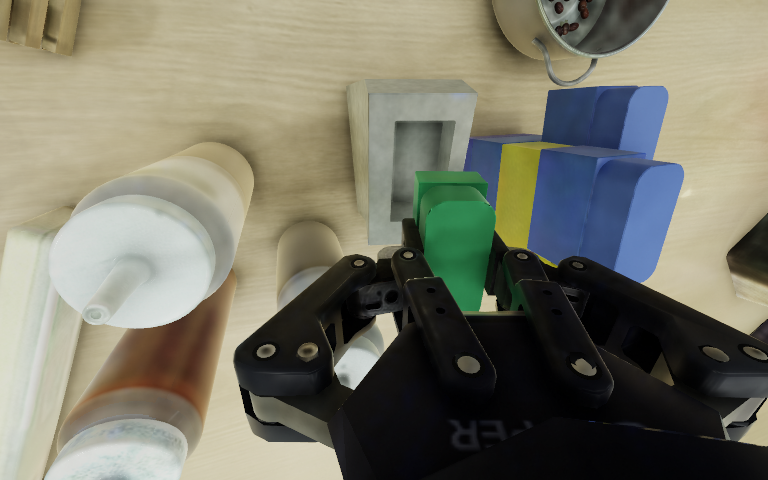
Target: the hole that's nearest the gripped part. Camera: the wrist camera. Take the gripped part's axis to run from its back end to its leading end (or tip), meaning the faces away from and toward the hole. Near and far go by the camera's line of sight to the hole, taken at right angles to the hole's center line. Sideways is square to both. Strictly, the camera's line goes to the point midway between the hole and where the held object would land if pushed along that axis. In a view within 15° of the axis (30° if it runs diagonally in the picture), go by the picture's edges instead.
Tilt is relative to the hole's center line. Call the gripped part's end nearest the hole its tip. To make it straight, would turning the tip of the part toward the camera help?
Yes

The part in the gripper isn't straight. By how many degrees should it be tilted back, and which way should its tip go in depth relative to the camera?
13.1°, tip toward the camera

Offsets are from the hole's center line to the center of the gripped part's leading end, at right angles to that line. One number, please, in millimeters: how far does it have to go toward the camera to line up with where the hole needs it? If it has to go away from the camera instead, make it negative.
+15.0 mm

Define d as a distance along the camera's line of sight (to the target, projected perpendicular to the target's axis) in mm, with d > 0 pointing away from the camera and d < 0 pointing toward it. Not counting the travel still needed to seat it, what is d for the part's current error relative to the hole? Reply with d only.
15.0

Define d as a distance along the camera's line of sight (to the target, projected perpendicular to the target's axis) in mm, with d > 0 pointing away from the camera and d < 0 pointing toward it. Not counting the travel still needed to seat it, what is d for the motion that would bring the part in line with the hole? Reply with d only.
-15.0
